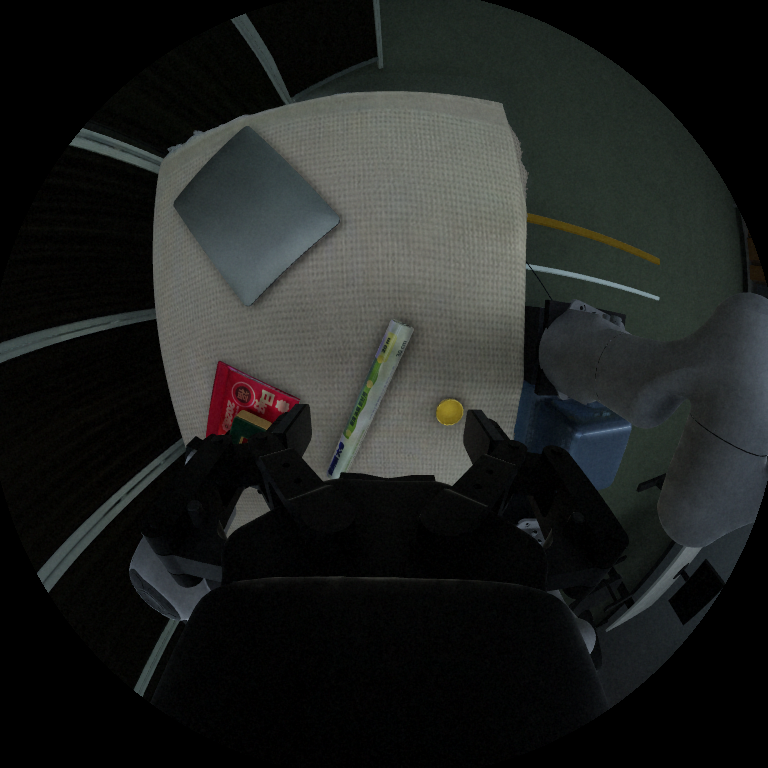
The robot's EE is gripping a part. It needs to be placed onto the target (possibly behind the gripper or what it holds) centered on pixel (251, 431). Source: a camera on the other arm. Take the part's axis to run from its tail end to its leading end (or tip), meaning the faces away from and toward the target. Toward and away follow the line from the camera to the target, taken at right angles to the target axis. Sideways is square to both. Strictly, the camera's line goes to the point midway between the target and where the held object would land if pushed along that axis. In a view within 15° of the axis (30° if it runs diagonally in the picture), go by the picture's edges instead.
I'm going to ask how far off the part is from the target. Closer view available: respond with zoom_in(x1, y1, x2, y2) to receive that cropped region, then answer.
zoom_in(60, 270, 310, 520)
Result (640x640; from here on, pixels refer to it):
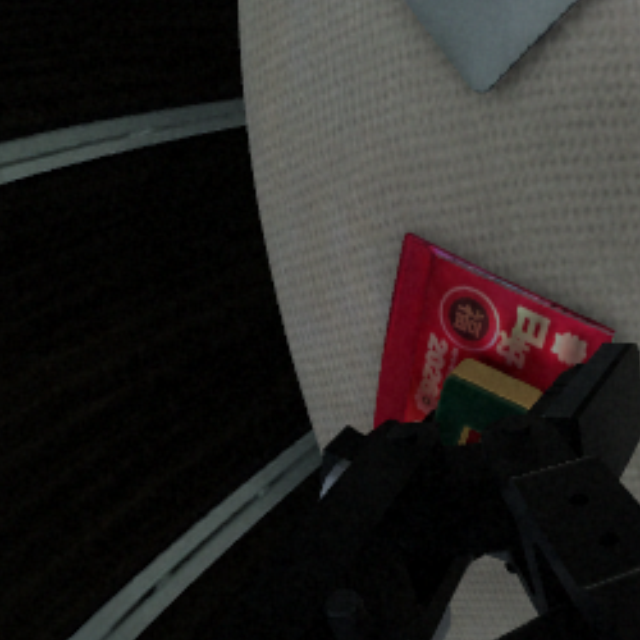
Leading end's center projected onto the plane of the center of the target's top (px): (493, 425)
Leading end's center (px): (486, 432)
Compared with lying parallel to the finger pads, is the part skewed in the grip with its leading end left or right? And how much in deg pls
Can't tell exactly from this view: probably between 20 degrees left and 14 degrees right. A closer look or another angle would help.
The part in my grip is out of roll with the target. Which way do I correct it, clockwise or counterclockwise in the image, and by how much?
Counterclockwise, by 4°.
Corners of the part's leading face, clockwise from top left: (464, 351), (547, 392), (509, 504), (433, 467)
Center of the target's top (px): (489, 413)
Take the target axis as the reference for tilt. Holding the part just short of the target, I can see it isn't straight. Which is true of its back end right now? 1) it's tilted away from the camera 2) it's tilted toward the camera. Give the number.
2
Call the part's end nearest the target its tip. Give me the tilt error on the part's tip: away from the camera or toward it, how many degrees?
Away from the camera, 4°
